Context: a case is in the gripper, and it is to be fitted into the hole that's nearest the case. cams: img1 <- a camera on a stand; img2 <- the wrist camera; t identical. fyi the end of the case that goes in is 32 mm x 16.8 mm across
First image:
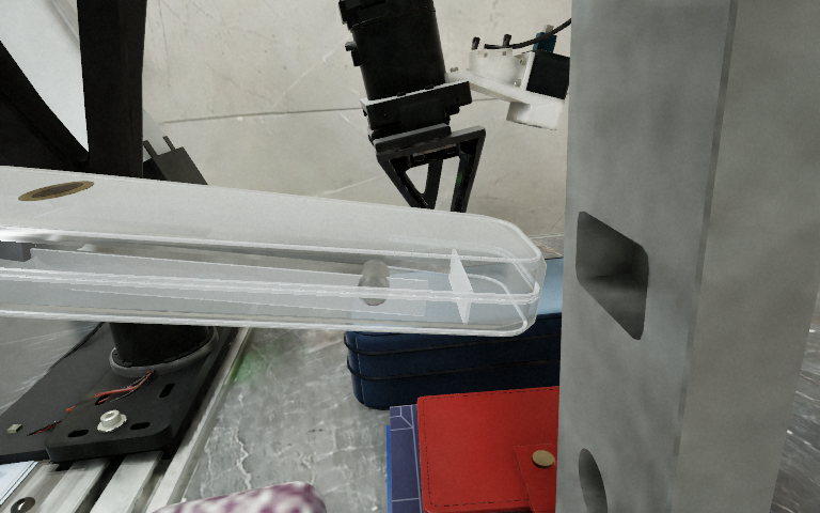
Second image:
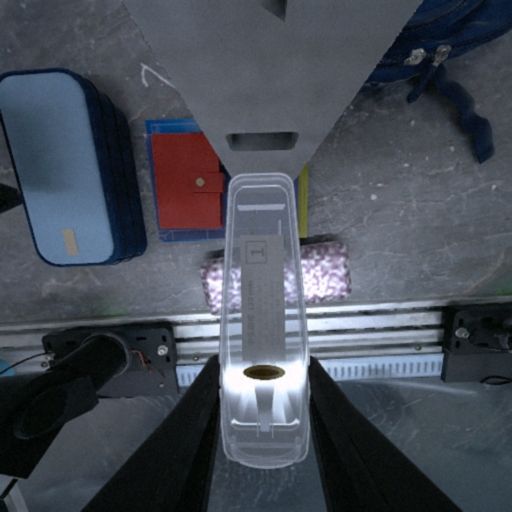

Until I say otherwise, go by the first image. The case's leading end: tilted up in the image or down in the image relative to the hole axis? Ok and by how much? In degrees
Down, 9 deg
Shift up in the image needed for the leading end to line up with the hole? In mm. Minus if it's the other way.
-0.4
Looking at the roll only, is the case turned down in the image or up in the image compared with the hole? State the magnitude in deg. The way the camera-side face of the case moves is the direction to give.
0 deg
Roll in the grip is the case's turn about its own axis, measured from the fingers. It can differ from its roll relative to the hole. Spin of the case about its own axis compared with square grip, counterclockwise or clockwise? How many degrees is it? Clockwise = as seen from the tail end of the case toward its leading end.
Counterclockwise, 1 deg
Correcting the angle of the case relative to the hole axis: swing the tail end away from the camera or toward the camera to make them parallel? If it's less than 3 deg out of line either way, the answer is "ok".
Away
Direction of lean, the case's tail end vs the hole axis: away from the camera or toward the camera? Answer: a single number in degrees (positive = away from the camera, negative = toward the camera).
-5
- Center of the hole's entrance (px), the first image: (605, 268)
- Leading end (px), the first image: (526, 272)
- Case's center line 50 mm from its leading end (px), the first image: (282, 252)
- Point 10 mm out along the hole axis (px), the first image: (557, 271)
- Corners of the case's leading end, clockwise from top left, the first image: (516, 220), (554, 258), (538, 335), (505, 283)
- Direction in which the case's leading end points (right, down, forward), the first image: [0.99, 0.08, 0.08]
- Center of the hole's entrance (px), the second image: (262, 142)
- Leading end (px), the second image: (260, 178)
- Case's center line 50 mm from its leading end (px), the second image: (262, 277)
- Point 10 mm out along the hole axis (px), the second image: (262, 164)
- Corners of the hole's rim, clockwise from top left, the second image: (223, 133), (300, 131), (293, 149), (231, 151)
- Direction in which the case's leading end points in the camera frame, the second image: [-0.02, -1.00, 0.01]
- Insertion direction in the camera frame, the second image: [-0.01, -0.99, -0.17]
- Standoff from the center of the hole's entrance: 16.2 mm
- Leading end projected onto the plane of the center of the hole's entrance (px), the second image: (260, 142)
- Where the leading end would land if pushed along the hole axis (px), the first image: (604, 266)
